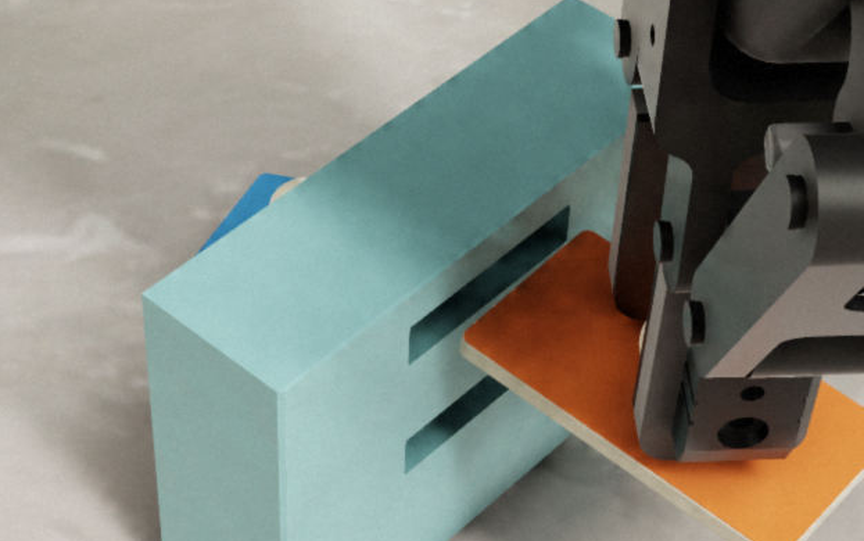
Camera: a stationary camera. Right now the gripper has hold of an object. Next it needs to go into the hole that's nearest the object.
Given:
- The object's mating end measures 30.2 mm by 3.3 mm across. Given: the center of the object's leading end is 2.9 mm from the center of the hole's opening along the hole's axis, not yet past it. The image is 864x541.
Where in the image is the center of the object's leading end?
[521, 287]
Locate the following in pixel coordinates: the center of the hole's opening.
[491, 283]
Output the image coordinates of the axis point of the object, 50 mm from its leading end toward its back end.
[818, 487]
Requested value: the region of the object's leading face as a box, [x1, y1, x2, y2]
[454, 225, 586, 351]
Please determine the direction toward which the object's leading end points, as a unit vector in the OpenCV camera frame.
[-0.75, -0.52, 0.40]
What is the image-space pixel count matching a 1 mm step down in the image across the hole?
7.1
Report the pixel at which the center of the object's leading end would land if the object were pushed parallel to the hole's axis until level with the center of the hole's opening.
[506, 277]
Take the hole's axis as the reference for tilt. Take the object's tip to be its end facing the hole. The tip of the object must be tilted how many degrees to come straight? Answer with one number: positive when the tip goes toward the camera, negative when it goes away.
-6.0°
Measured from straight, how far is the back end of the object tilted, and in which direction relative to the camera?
6.0°, away from the camera
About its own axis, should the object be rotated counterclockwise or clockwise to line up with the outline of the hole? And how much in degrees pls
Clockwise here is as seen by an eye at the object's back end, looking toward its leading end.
counterclockwise, 1.7 degrees
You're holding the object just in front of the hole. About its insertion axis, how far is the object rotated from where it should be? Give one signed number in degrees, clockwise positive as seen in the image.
+1.7°
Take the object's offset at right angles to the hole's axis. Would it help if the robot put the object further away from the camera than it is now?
No
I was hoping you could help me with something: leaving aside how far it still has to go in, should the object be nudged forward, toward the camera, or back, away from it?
forward
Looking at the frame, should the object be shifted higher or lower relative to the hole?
Lower
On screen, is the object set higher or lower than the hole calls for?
higher
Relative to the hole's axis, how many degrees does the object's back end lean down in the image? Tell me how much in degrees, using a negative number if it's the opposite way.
1.1
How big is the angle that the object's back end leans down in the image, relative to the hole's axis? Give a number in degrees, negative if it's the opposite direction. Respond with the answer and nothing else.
1.1
